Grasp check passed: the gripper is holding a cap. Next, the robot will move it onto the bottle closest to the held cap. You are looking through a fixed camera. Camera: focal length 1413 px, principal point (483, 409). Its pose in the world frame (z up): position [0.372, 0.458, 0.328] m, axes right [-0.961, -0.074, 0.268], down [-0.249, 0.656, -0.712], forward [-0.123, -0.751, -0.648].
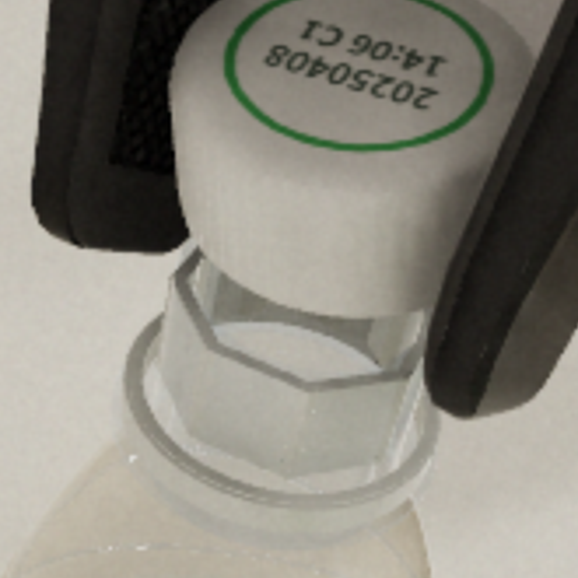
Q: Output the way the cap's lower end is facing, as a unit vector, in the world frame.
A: [-0.17, -0.16, -0.97]
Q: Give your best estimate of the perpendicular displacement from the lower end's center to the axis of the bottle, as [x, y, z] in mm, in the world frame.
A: [1.8, 2.8, 0.0]
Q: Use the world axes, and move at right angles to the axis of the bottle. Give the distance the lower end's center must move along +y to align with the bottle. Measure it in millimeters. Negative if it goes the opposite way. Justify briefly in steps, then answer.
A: Move right ≈ -1.8 mm, along [-1.00, -0.01, 0.00]
Move to the far side ≈ -2.8 mm, along [0.01, -1.00, 0.00]
y: -1.8 × -0.01 + -2.8 × -1.0 = 2.8 mm
=> +2.8
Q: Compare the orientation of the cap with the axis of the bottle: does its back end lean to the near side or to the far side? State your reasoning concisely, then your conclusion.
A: If it were straight, the cap would be seen about 56° from end-on
It's seen about 48° from end-on
Its back end leans 56 - 48 = 8° to the near side, so its lower end points to the far side
=> Near side
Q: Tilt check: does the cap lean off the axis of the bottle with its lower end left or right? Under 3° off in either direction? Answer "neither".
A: Right
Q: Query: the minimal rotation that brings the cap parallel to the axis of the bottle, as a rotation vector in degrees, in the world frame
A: [9, -10, 0]
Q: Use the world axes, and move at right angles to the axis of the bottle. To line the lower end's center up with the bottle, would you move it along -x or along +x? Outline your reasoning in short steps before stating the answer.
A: Move right ≈ -1.8 mm, along [-1.00, -0.01, 0.00]
Move to the far side ≈ -2.8 mm, along [0.01, -1.00, 0.00]
x: -1.8 × -1.0 + -2.8 × 0.01 = 1.8 mm
=> +x
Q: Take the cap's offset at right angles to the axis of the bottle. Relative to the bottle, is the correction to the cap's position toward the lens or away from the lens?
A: Toward the lens
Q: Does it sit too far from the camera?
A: Yes.
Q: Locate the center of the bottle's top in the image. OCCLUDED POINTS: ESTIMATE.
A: (311, 292)
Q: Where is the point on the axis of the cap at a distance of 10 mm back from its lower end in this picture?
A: (359, 104)
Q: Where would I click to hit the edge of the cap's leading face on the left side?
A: (185, 169)
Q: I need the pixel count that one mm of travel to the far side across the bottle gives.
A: 6.6
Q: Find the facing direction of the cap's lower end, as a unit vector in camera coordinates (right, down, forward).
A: [-0.09, 0.63, 0.77]
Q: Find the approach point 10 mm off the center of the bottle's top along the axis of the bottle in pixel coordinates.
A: (332, 205)
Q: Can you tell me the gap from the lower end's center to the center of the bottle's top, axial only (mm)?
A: 10.0 mm
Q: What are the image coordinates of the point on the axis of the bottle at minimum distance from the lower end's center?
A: (332, 205)
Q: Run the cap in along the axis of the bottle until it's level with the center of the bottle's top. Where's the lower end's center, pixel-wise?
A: (334, 279)
